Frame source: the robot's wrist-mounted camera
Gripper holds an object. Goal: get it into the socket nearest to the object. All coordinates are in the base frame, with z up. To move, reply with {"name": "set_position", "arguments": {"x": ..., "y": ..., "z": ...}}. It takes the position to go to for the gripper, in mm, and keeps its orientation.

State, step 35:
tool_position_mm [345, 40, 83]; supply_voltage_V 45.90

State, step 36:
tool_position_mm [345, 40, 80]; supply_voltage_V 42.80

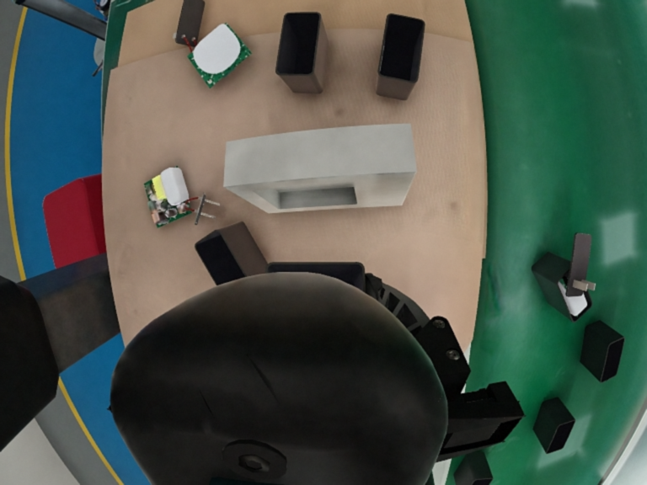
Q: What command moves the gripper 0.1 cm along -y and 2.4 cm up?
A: {"name": "set_position", "arguments": {"x": 345, "y": 39, "z": 104}}
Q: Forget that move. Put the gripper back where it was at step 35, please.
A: {"name": "set_position", "arguments": {"x": 345, "y": 40, "z": 83}}
